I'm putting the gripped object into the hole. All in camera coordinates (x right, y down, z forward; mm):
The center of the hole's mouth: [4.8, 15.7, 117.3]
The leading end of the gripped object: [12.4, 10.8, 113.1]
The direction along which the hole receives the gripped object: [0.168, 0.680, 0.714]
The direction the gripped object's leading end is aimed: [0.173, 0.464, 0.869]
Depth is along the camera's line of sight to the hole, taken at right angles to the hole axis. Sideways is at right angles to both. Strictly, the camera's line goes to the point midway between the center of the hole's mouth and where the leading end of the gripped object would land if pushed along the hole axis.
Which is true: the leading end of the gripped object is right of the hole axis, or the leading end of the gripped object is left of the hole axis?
Right
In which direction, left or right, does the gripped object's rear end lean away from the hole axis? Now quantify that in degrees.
Left, 2 degrees
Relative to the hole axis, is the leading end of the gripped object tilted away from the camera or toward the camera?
Away
